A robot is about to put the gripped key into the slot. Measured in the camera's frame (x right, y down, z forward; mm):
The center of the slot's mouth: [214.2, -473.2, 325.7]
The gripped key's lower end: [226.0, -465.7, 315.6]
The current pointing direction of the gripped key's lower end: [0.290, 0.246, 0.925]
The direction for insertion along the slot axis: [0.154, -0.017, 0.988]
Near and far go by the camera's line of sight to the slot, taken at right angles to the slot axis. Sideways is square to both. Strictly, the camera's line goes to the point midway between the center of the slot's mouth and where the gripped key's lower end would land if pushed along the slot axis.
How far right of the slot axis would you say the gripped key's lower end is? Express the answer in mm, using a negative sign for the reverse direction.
14.9
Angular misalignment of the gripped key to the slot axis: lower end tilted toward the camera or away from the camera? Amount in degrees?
Toward, 12°
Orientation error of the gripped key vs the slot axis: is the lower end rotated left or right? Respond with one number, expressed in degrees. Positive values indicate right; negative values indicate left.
13
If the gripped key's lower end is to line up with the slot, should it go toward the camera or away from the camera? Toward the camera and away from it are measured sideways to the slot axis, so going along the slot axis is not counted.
Away
